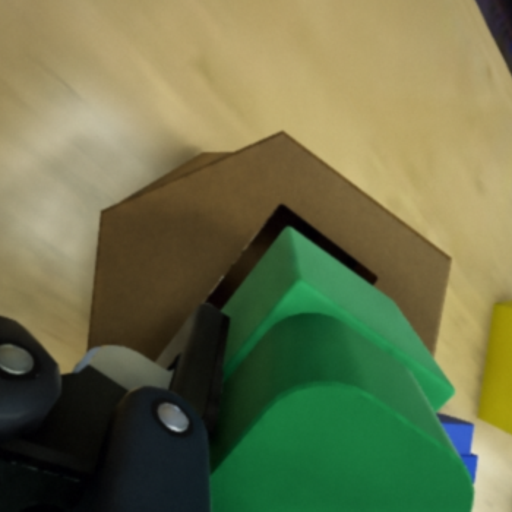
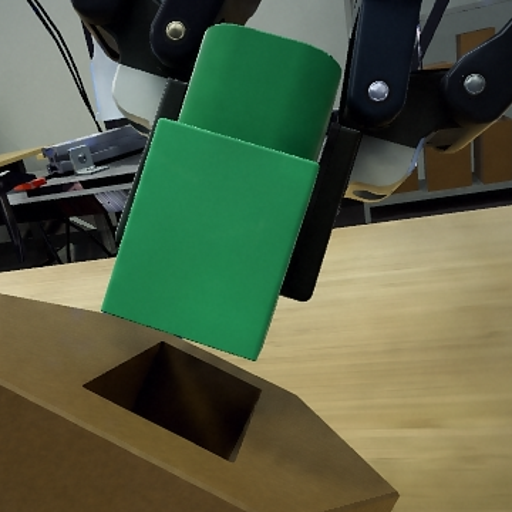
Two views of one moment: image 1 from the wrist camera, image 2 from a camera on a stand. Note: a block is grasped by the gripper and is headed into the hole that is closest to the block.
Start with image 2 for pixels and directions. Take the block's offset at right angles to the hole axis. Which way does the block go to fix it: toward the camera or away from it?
Toward the camera, 2 mm.

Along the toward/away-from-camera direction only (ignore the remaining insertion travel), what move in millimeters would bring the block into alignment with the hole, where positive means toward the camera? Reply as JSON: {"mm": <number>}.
{"mm": 2}

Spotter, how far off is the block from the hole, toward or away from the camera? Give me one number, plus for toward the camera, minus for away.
-2 mm

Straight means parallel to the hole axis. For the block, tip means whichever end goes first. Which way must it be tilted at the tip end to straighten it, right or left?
left

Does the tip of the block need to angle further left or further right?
Further left

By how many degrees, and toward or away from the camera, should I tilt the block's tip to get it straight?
7 degrees, away from the camera.

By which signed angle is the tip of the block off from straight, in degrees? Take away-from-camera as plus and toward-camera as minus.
-7°

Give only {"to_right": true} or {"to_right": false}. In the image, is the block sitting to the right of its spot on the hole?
{"to_right": false}

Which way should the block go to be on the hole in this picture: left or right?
right
